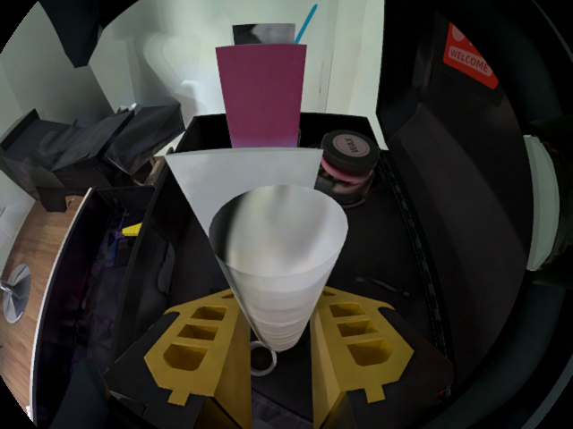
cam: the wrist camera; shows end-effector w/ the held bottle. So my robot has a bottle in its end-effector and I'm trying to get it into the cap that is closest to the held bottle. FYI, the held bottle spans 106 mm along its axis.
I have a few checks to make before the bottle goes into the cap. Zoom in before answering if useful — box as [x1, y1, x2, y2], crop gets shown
[220, 280, 330, 390]
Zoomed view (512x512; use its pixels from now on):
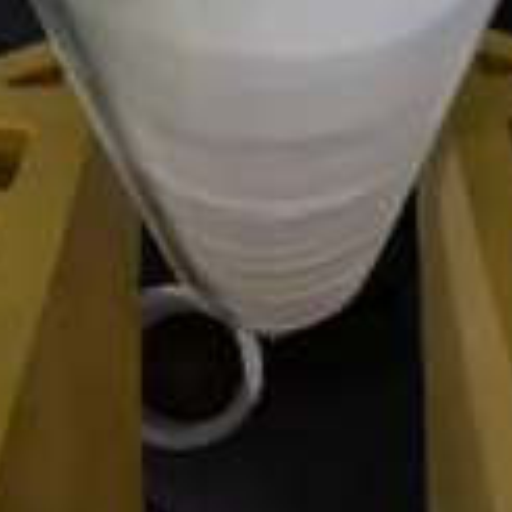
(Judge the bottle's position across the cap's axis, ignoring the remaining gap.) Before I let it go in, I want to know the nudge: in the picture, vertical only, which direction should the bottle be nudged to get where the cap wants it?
Down
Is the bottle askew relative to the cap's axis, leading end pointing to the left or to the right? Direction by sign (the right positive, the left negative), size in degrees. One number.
-1
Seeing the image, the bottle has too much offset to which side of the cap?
The right
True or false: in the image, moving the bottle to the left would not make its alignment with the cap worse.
True
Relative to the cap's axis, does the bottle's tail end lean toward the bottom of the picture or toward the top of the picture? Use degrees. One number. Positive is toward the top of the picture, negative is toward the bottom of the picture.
9
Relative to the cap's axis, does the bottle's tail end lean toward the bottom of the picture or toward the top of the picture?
up
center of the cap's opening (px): [174, 367]
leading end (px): [270, 279]
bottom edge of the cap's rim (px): [173, 432]
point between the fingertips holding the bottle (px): [274, 58]
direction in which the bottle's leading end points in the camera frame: [-0.03, 0.72, 0.70]
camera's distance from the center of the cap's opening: 15.2 cm
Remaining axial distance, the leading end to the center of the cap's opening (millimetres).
Can't tell exactly from nearly end-on: about 0 to 14 mm. A look from the side would help.
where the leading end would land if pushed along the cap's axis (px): [270, 282]
